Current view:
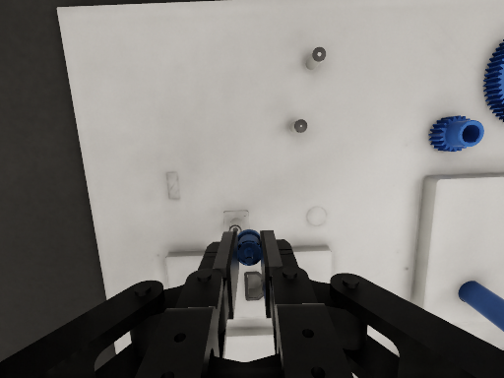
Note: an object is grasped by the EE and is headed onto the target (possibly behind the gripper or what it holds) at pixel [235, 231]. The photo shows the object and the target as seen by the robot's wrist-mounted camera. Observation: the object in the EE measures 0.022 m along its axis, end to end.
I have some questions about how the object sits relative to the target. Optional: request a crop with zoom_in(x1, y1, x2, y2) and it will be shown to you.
zoom_in(180, 180, 280, 280)
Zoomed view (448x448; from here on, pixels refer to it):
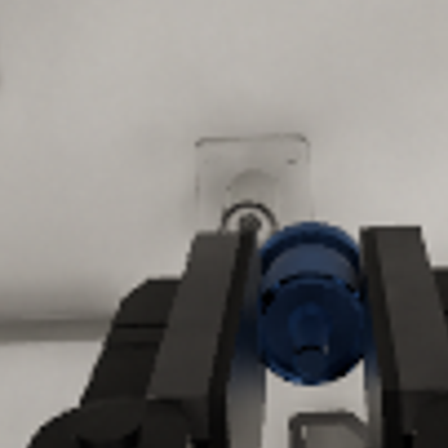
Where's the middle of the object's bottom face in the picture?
(311, 275)
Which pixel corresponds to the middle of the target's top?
(248, 230)
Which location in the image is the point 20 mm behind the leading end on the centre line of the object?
(309, 352)
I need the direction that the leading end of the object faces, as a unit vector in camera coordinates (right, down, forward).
[0.00, -0.19, 0.98]
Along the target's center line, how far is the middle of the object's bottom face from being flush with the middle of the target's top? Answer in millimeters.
25 mm
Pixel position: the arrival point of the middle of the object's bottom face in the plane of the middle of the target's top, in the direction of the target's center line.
(311, 206)
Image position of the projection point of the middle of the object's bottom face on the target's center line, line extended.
(236, 304)
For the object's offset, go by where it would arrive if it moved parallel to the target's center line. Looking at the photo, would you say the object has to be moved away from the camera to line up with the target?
Yes
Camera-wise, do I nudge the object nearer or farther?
farther
